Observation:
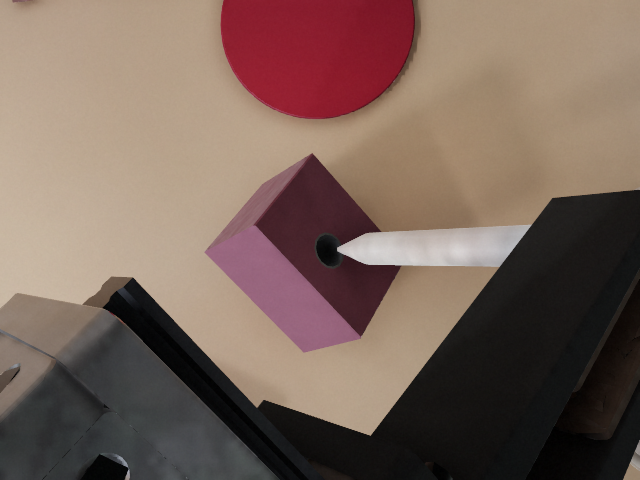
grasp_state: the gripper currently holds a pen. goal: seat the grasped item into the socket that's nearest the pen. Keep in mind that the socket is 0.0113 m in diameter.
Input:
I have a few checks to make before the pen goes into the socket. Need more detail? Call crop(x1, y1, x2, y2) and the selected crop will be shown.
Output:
crop(290, 200, 430, 340)
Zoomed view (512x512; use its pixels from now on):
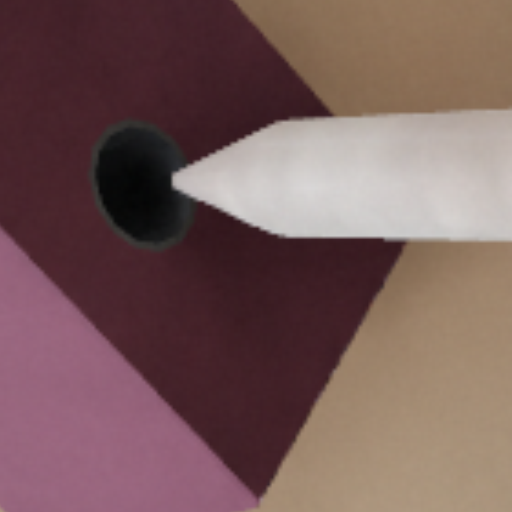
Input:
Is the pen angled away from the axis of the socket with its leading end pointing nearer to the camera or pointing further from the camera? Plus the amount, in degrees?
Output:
further, 9°
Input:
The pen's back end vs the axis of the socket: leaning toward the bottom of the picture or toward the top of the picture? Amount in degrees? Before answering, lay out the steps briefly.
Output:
Leading end at [175, 180]
30 mm back along its center line: [385, 177]
If it were straight, that would be at [397, 87]
The difference has a component of 77.1 px toward the bottom of the picture
At about 11.94 px/mm, that's 77.1 / 11.94 = 6.5 mm
Its back end leans asin(6.5 / 30) = 13° that way, so its leading end points toward the top of the picture
Answer: down, 13°
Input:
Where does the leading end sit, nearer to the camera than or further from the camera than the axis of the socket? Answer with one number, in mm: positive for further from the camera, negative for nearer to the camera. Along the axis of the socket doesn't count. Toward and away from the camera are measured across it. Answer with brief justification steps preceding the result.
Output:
Leading end at [175, 180], socket at [144, 184]
Gap along the axis ≈ 0.9 mm
Pushed straight in, it lands at [169, 183]
Its miss has a component of 24.0 px further from the camera
Scale that way ≈ 7.92 px/mm
Offset = 24.0 / 7.92 = 3.0 mm
Answer: +3.0
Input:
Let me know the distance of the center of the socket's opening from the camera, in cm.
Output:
22.4 cm
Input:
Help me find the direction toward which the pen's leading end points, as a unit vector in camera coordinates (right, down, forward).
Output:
[-0.56, 0.02, 0.83]
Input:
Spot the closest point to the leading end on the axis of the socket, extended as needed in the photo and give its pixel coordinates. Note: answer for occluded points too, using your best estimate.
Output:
[149, 182]
